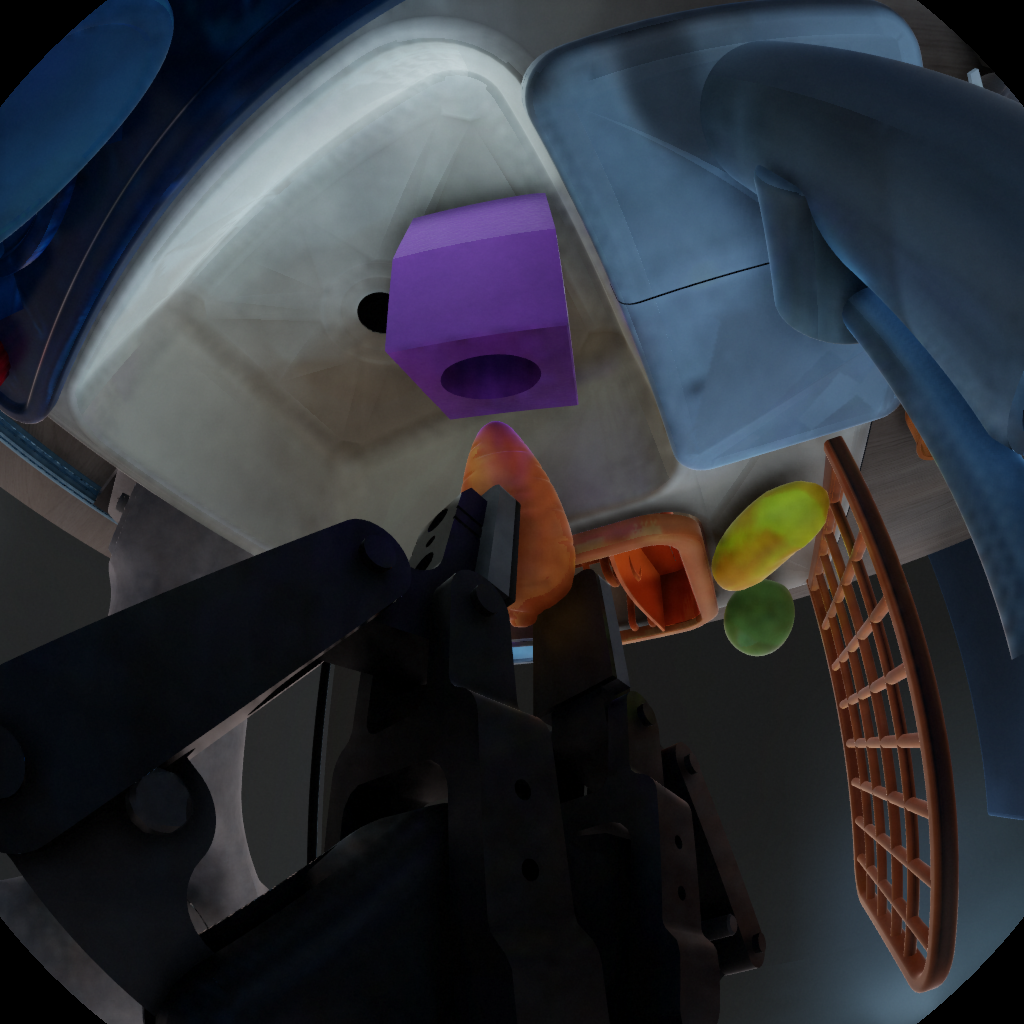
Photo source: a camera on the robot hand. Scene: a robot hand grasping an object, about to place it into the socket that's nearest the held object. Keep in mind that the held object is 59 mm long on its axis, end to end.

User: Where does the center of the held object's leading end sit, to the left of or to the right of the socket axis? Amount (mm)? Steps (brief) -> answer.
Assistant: Leading end at [495, 423], socket at [491, 379]
Gap along the axis ≈ 6.4 mm
Pushed straight in, it lands at [494, 403]
Its miss has a component of 2.3 px to the right
Scale that way ≈ 3.55 px/mm
Offset = 2.3 / 3.55 = 0.6 mm
Answer: 0.6 mm right
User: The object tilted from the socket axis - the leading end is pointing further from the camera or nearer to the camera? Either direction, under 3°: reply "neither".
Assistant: further
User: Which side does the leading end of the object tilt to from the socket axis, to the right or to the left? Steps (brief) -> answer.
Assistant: Leading end at [495, 423]
50 mm back along its center line: [522, 592]
If it were straight, that would be at [503, 595]
The difference has a component of 18.1 px to the right
At about 3.68 px/mm, that's 18.1 / 3.68 = 4.9 mm
Its rear end leans asin(4.9 / 50) = 6° that way, so its leading end points to the left
Answer: left
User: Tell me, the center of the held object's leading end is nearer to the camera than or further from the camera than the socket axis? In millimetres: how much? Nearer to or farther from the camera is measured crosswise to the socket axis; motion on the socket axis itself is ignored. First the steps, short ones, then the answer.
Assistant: Leading end at [495, 423], socket at [491, 379]
Gap along the axis ≈ 6.4 mm
Pushed straight in, it lands at [494, 403]
Its miss has a component of 25.0 px further from the camera
Scale that way ≈ 1.42 px/mm
Offset = 25.0 / 1.42 = 17.6 mm
Answer: 17.6 mm further
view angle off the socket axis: 64°
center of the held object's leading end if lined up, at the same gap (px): [492, 401]
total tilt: 9°
